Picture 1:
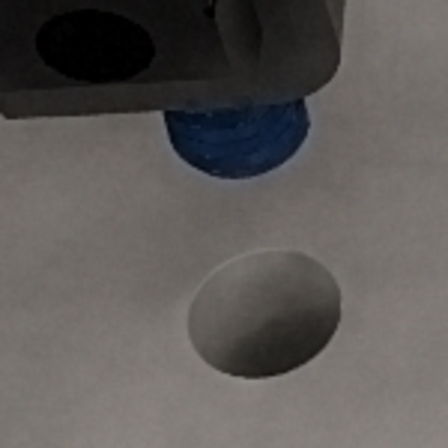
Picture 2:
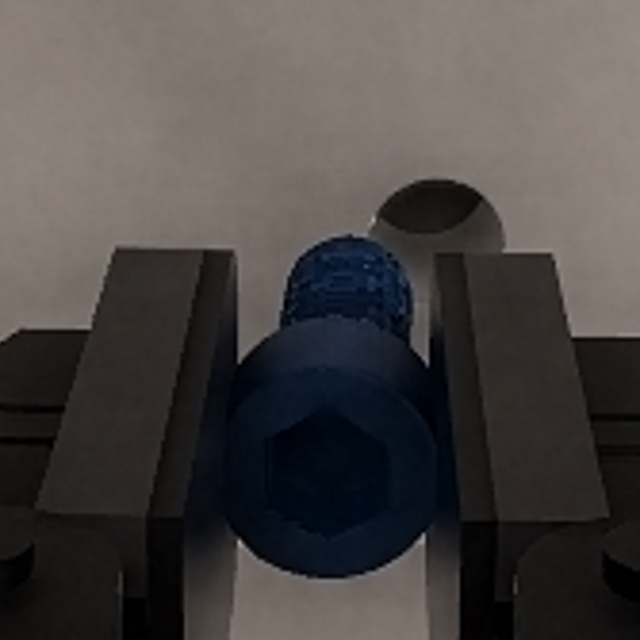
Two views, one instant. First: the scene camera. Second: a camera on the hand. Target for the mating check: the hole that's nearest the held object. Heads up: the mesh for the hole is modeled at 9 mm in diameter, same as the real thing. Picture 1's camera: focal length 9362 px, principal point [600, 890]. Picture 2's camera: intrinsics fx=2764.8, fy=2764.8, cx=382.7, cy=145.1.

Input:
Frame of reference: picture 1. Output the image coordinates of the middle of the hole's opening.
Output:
[263, 311]
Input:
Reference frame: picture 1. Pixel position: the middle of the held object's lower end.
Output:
[239, 128]
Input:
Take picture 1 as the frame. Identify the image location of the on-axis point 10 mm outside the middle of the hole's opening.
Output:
[230, 212]
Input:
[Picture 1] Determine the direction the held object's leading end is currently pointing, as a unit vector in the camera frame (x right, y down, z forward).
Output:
[0.14, 0.58, 0.80]
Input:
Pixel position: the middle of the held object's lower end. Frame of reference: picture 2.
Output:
[349, 296]
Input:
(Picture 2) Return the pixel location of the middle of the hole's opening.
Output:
[436, 244]
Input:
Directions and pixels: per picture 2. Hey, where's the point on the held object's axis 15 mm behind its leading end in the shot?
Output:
[338, 384]
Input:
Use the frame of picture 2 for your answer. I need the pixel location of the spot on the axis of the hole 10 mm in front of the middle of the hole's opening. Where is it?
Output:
[444, 297]
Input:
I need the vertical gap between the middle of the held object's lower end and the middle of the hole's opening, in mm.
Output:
9.8
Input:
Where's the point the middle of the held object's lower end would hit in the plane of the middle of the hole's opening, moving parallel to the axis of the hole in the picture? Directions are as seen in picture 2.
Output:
[345, 243]
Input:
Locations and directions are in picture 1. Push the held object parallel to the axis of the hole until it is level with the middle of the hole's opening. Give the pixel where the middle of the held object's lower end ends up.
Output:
[271, 226]
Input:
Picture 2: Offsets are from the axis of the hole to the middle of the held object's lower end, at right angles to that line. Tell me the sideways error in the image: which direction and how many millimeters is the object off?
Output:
Left, 6.1 mm
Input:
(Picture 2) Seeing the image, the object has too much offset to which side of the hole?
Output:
The left
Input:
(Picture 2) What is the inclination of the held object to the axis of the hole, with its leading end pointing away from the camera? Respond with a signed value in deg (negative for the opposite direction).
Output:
1
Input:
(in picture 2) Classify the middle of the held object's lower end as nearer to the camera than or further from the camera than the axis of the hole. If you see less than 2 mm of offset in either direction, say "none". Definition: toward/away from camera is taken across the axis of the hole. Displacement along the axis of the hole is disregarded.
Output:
none
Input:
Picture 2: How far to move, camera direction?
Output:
0.8 mm away from the camera.
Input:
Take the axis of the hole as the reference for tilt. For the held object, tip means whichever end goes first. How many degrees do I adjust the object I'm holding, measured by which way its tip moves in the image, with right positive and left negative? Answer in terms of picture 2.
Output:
-4°
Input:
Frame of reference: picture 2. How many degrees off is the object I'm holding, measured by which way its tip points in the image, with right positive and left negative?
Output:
4°
